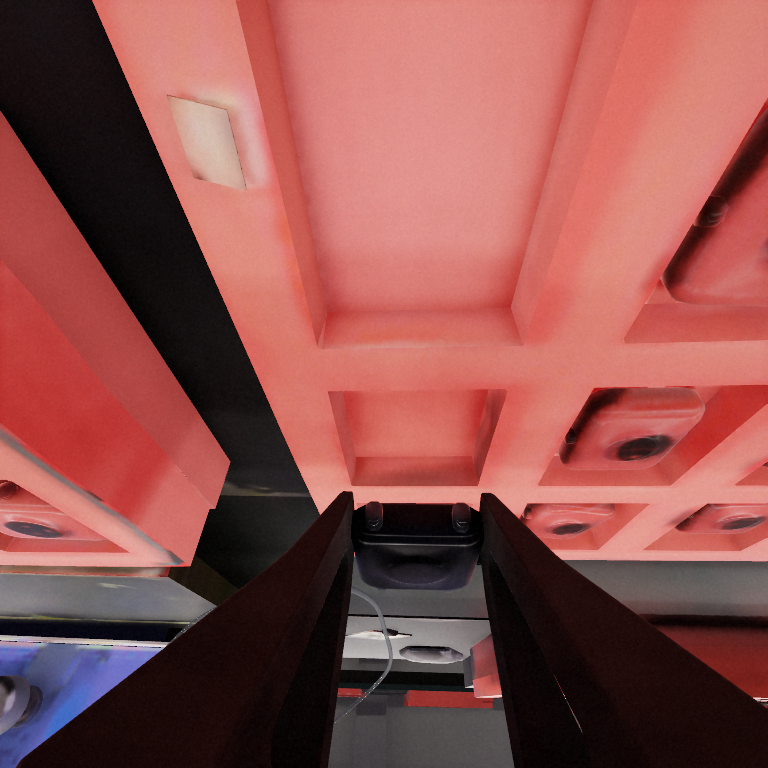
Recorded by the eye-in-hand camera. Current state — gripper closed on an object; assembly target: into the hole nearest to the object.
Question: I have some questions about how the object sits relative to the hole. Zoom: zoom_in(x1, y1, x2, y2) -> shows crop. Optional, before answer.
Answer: zoom_in(270, 320, 580, 630)
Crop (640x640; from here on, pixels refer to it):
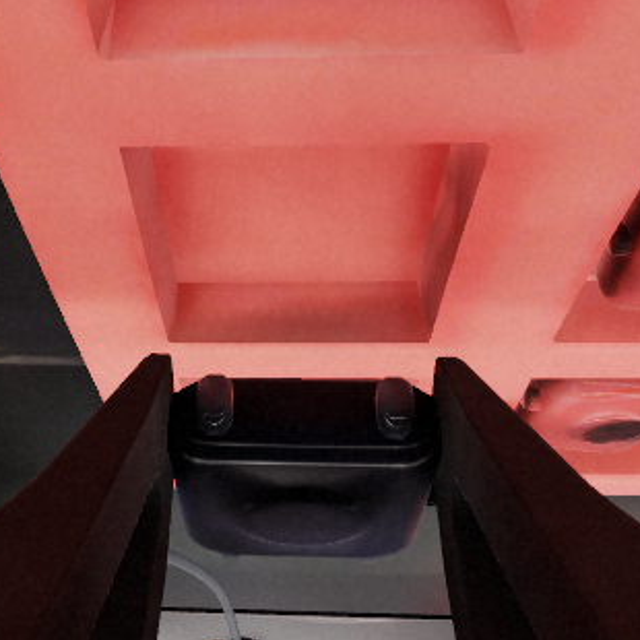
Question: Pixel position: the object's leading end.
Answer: (300, 446)
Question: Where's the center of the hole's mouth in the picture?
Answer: (299, 260)
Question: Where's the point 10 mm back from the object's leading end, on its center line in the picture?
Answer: (301, 520)
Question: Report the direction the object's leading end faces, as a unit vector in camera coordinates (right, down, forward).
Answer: [0.04, -0.72, 0.70]
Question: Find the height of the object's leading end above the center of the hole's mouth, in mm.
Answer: 27.5
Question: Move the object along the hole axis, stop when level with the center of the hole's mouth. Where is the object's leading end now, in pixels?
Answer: (296, 272)
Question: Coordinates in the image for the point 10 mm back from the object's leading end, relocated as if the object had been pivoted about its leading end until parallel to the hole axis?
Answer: (302, 522)
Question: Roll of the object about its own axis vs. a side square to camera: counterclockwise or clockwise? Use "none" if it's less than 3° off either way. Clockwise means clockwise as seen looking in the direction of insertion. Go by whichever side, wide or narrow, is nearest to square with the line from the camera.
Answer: none
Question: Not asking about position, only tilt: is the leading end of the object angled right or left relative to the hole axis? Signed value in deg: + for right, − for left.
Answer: 0
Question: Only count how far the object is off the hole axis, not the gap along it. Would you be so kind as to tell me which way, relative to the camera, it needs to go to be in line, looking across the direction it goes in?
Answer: Toward the camera
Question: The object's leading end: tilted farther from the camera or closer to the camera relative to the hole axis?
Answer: Farther
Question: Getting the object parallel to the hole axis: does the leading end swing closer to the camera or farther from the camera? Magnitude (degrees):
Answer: 6° closer
